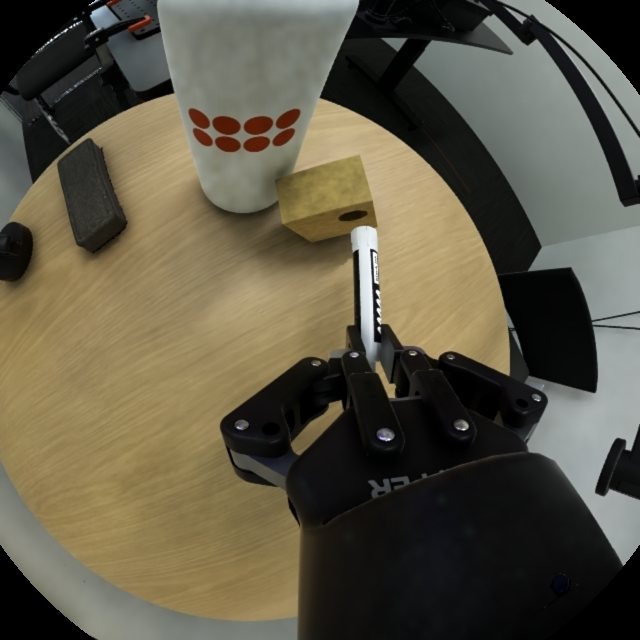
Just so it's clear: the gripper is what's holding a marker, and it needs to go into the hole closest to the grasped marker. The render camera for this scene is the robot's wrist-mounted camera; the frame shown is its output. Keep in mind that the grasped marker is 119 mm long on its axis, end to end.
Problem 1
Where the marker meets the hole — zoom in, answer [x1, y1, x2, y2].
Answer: [280, 180, 440, 340]
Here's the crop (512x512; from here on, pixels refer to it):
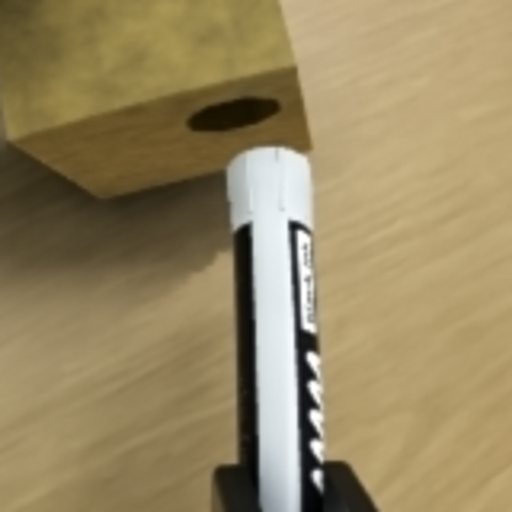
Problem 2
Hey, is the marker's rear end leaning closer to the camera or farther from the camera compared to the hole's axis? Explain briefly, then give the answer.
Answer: If it were straight, the marker would be seen about 76° from end-on
It's seen about 57° from end-on
Its rear end leans 76 - 57 = 19° closer to the camera, so its leading end points farther from the camera
Answer: Closer
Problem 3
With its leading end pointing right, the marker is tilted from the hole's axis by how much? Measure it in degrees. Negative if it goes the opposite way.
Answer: +8
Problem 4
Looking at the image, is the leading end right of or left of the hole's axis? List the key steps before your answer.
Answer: Leading end at [268, 169], hole at [233, 115]
Gap along the axis ≈ 16.0 mm
Pushed straight in, it lands at [253, 105]
Its miss has a component of 22.0 px right
Scale that way ≈ 4.25 px/mm
Offset = 22.0 / 4.25 = 5.2 mm
Answer: Right
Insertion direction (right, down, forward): [-0.19, -0.98, -0.04]
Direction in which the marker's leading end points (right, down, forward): [0.02, -0.97, 0.25]
